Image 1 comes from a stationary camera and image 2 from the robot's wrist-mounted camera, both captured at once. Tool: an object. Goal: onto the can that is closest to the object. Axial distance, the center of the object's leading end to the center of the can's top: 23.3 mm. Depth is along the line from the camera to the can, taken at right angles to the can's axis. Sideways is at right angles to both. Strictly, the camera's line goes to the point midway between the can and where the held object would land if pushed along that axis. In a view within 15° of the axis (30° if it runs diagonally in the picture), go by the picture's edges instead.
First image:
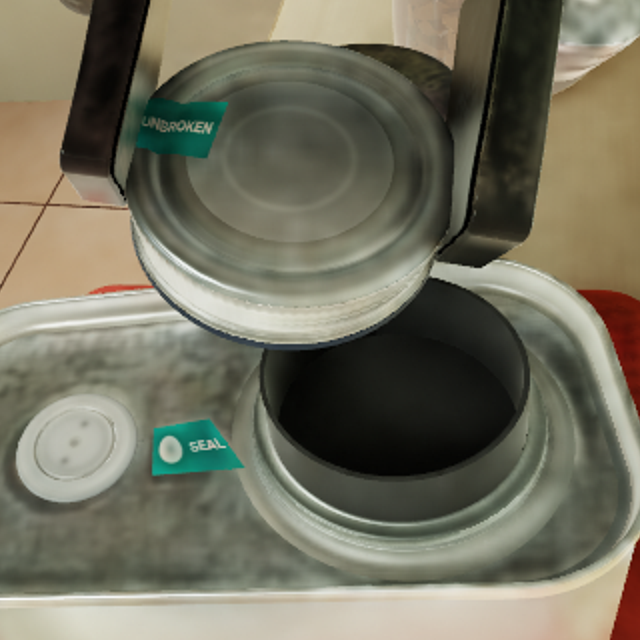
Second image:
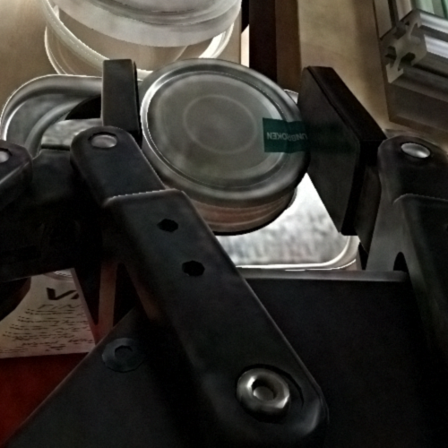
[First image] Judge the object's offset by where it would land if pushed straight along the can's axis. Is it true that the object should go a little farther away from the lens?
No
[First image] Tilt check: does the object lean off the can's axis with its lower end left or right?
left
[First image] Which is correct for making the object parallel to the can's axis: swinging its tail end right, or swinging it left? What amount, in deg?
left, 10 degrees
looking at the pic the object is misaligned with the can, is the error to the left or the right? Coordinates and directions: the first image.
to the left
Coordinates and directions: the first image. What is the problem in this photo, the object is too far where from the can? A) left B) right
A
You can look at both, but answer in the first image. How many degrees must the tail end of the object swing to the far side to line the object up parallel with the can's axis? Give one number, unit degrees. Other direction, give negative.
13
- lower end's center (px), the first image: [281, 214]
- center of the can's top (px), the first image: [388, 367]
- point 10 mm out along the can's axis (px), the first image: [384, 323]
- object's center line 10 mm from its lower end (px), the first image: [286, 170]
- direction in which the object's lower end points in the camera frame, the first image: [0.08, 0.53, 0.84]
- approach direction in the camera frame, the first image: [0.25, 0.69, 0.68]
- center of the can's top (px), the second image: [125, 154]
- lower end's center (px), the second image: [209, 156]
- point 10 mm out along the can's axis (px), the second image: [137, 138]
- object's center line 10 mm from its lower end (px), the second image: [217, 130]
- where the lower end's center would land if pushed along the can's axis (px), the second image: [172, 192]
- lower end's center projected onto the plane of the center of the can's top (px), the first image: [301, 320]
